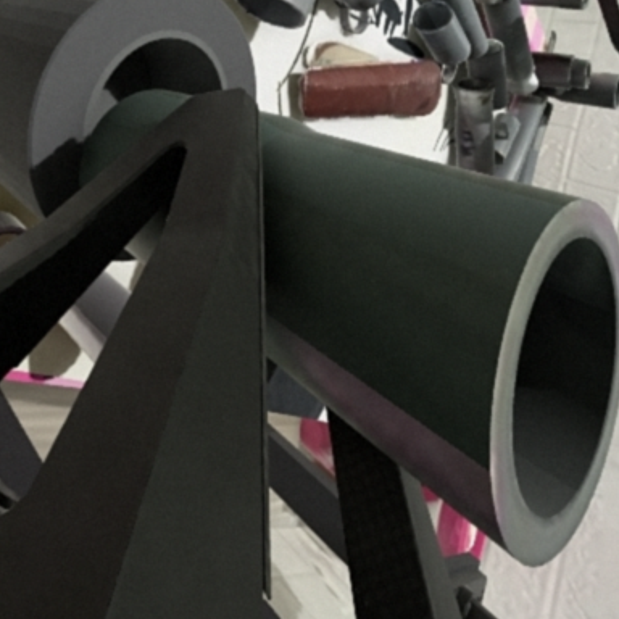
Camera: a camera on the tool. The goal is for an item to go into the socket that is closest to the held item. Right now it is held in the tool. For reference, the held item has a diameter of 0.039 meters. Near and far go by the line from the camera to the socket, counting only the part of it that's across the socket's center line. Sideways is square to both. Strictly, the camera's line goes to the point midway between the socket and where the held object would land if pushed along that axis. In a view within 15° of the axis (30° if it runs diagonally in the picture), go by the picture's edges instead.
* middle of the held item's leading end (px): x=150, y=163
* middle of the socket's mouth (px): x=164, y=119
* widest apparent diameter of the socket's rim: 168 px
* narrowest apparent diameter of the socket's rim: 125 px
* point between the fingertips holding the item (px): x=280, y=170
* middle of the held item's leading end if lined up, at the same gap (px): x=171, y=121
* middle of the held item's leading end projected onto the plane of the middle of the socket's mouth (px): x=144, y=160
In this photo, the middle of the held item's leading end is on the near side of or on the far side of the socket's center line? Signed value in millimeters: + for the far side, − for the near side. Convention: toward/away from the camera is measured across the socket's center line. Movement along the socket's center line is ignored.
-0.7
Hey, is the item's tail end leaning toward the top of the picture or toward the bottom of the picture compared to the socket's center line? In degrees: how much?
1° up
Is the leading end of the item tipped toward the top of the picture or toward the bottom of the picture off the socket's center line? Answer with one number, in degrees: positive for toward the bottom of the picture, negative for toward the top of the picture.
1
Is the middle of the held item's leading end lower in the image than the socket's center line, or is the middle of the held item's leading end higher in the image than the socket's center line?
lower
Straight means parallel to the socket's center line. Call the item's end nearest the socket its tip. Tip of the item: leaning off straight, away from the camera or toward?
Away
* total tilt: 9°
